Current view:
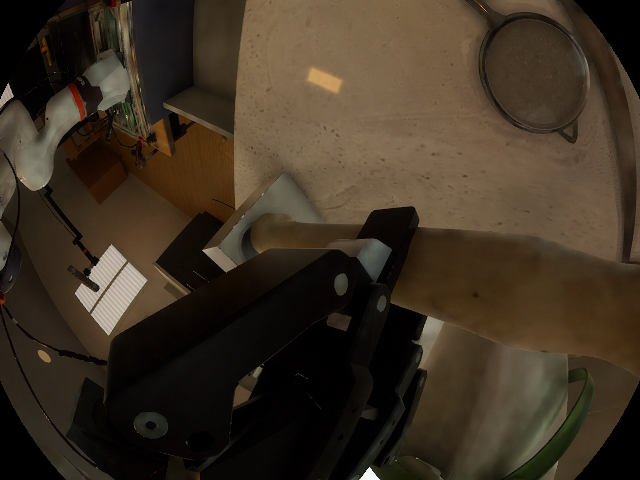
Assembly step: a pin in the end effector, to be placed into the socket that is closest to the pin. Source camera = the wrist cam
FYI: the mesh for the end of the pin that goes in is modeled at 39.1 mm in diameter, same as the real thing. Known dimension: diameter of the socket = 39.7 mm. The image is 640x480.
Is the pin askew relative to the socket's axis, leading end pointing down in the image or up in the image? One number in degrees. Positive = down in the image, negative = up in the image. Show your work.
Leading end at (269, 234)
50 mm back along its center line: (298, 240)
If it were straight, that would be at (305, 225)
The difference has a component of 13.3 px down in the image
At about 1.38 px/mm, that's 13.3 / 1.38 = 9.6 mm
Its tail end leans asin(9.6 / 50) = 11° that way, so its leading end points up in the image
Final answer: -11

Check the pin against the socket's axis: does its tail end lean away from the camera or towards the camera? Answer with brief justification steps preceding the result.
Leading end at (269, 234)
50 mm back along its center line: (298, 240)
If it were straight, that would be at (305, 225)
The difference has a component of 8.7 px towards the camera
At about 1.05 px/mm, that's 8.7 / 1.05 = 8.3 mm
Its tail end leans asin(8.3 / 50) = 10° that way, so its leading end points away from the camera
Final answer: towards

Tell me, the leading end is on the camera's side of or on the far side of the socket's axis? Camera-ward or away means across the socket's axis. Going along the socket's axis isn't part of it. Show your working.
Leading end at (269, 234), socket at (261, 246)
Gap along the axis ≈ 5.8 mm
Pushed straight in, it lands at (266, 234)
Its miss has a component of 7.3 px away from the camera
Scale that way ≈ 0.94 px/mm
Offset = 7.3 / 0.94 = 7.8 mm
Final answer: far side
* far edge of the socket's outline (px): (278, 242)
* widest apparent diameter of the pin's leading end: 43 px
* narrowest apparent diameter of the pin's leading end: 38 px
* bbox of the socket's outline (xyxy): [241, 224, 279, 268]
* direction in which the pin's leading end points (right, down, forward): [-0.59, -0.12, 0.80]
